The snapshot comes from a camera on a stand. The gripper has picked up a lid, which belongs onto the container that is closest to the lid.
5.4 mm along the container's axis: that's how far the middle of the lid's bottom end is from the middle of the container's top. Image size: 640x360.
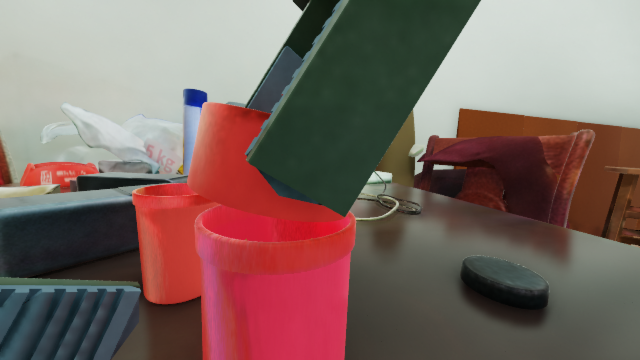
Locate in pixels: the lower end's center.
[274, 193]

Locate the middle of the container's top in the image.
[280, 213]

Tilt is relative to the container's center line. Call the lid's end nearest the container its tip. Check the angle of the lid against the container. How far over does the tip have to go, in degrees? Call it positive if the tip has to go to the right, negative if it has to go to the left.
+11°

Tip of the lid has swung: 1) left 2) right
1

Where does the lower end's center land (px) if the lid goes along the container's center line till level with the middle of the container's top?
[273, 208]

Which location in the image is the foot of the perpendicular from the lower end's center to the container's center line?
[280, 196]

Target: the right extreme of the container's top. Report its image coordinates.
[352, 212]

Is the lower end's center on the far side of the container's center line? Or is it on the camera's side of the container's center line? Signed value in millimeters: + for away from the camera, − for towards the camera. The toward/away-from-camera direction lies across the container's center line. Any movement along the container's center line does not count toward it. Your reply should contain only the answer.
+5.5

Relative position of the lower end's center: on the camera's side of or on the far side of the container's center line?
far side

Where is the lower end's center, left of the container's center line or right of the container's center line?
left

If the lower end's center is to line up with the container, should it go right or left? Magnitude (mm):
right, 2.1 mm
